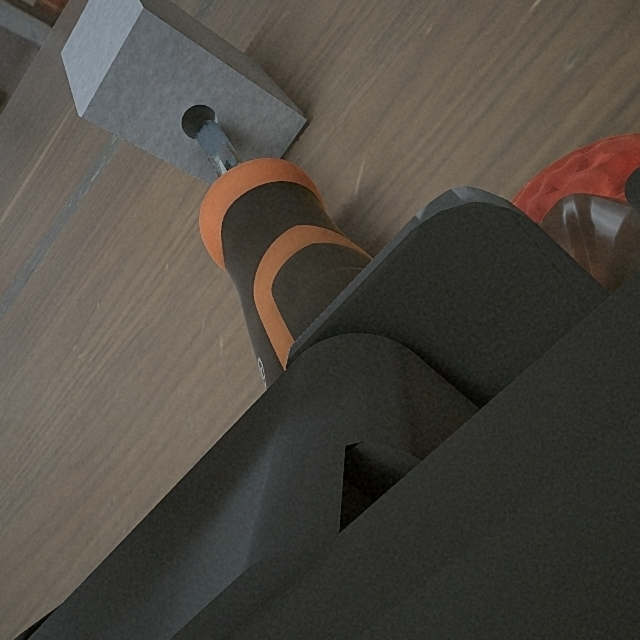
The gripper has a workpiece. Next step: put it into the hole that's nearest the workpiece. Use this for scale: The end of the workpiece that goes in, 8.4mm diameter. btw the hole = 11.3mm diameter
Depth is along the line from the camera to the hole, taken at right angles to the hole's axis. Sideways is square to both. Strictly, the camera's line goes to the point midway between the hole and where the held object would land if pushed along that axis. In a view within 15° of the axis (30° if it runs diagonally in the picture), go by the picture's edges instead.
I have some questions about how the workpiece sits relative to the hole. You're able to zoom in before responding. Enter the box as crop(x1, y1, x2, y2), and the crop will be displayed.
crop(150, 50, 260, 160)
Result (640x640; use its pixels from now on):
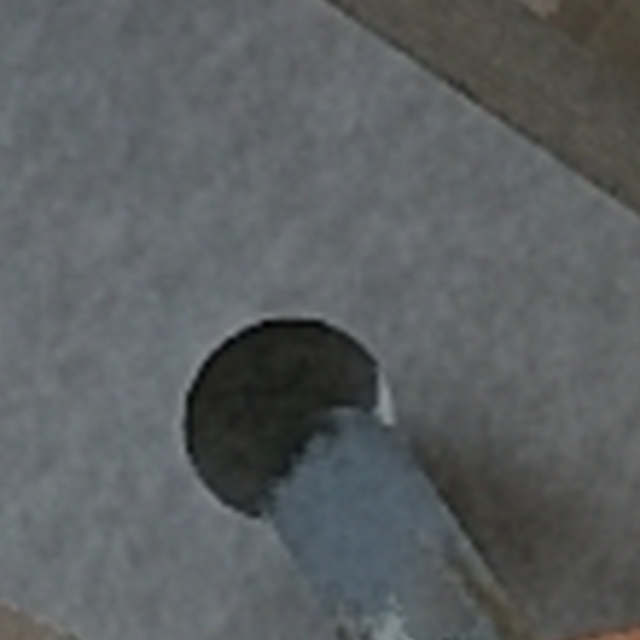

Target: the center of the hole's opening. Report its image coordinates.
(288, 421)

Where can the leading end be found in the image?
(335, 480)

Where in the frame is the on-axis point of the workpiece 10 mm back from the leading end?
(387, 562)

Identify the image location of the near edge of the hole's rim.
(234, 333)

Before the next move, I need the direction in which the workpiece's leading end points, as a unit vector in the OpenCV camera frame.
[-0.39, -0.63, 0.68]

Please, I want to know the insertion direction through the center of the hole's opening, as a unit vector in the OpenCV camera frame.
[-0.37, -0.61, 0.70]

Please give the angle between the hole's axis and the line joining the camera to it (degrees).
25.9°

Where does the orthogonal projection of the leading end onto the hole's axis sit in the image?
(295, 432)

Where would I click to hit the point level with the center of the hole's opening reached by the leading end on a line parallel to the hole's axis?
(329, 469)

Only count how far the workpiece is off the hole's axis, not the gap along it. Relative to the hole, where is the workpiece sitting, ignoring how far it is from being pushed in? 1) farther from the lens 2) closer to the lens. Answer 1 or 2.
1

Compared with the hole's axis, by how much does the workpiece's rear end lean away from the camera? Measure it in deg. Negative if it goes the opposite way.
1.6

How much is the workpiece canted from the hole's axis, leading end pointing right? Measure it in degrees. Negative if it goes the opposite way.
-0.3
